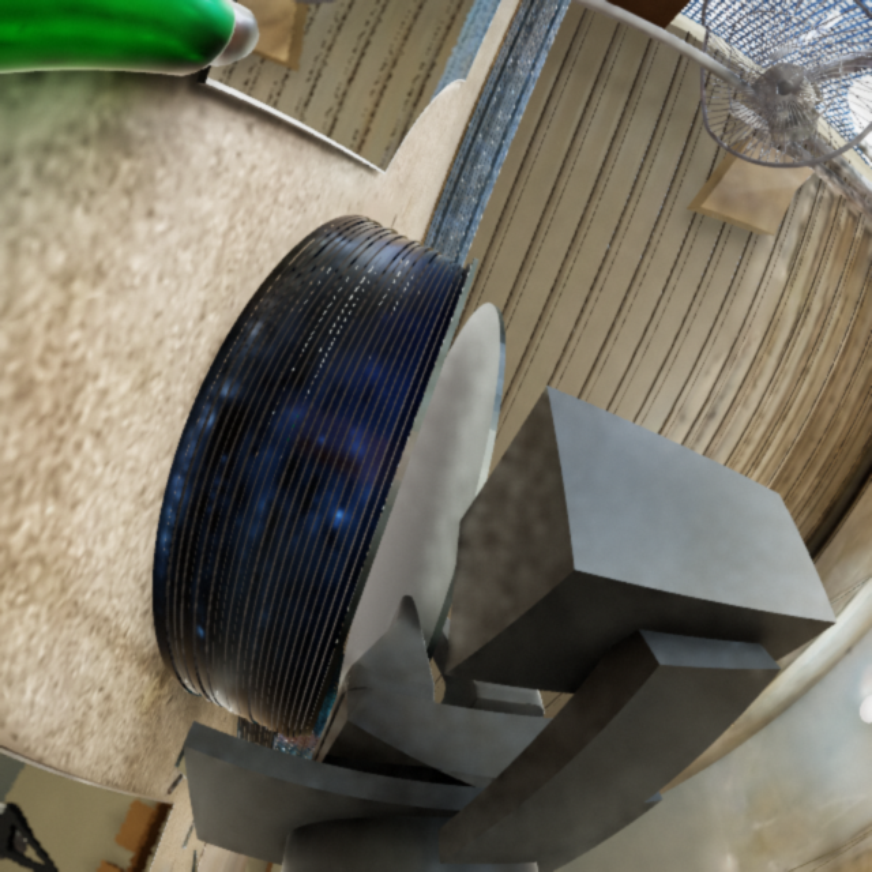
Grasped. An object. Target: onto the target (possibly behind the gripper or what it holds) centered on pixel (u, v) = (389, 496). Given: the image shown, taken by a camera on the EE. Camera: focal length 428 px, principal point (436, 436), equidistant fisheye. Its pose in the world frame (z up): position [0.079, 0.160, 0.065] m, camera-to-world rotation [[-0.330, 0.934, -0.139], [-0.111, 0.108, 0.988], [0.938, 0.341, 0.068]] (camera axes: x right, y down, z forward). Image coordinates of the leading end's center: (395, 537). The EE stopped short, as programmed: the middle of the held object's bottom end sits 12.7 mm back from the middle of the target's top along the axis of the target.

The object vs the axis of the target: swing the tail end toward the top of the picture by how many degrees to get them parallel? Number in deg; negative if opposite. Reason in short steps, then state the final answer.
Leading end at (395, 537)
10 mm back along its center line: (410, 541)
If it were straight, that would be at (410, 542)
The difference has a component of 0.4 px toward the top of the picture
At about 1.52 px/mm, that's 0.4 / 1.52 = 0.3 mm
Its tail end leans asin(0.3 / 10) = 2° that way, so its leading end points toward the bottom of the picture
So: -2
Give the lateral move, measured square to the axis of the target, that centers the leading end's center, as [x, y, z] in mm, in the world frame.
[-23.8, 1.5, 0.0]
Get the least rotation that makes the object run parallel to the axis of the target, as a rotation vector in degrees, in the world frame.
[4, 1, 0]
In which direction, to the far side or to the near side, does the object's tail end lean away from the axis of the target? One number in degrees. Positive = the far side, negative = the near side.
4
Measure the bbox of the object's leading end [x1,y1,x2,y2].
[332, 304, 499, 784]
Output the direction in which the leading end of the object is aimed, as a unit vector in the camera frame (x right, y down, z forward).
[-0.93, -0.33, -0.14]
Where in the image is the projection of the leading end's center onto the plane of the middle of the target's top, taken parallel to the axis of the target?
(377, 530)
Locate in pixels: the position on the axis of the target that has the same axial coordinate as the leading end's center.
(407, 502)
